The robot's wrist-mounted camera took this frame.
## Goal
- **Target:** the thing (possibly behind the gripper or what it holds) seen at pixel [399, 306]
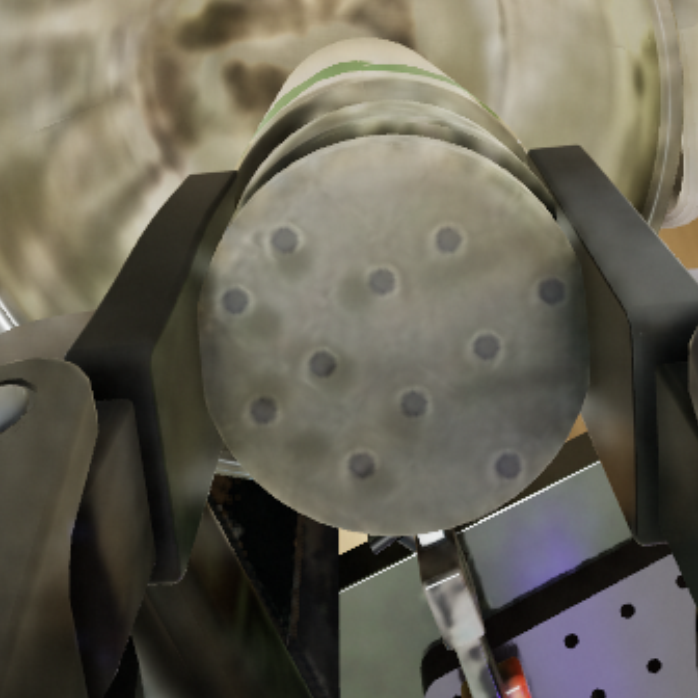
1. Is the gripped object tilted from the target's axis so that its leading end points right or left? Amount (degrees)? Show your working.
Leading end at [393, 318]
10 mm back along its center line: [396, 376]
If it were straight, that would be at [403, 375]
The difference has a component of 6.3 px left
At about 11.35 px/mm, that's 6.3 / 11.35 = 0.6 mm
Its rear end leans asin(0.6 / 10) = 3° that way, so its leading end points right
So: 3 deg right
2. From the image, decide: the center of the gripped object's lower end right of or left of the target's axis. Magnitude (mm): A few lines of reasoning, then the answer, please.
Leading end at [393, 318], target at [399, 306]
Gap along the axis ≈ 2.7 mm
Pushed straight on, it lands at [391, 305]
Its miss has a component of 7.9 px left
Scale that way ≈ 9.26 px/mm
Offset = 7.9 / 9.26 = 0.9 mm
So: 0.9 mm left
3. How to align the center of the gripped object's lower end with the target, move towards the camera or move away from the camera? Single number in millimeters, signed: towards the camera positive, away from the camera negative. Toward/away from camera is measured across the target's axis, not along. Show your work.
Leading end at [393, 318], target at [399, 306]
Gap along the axis ≈ 2.7 mm
Pushed straight on, it lands at [391, 305]
Its miss has a component of 2.4 px towards the camera
Scale that way ≈ 9.1 px/mm
Offset = 2.4 / 9.1 = 0.3 mm
So: -0.3
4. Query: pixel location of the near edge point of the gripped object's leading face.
[359, 134]
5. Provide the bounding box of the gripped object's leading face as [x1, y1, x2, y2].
[206, 133, 580, 500]
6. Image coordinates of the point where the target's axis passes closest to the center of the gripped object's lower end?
[401, 319]
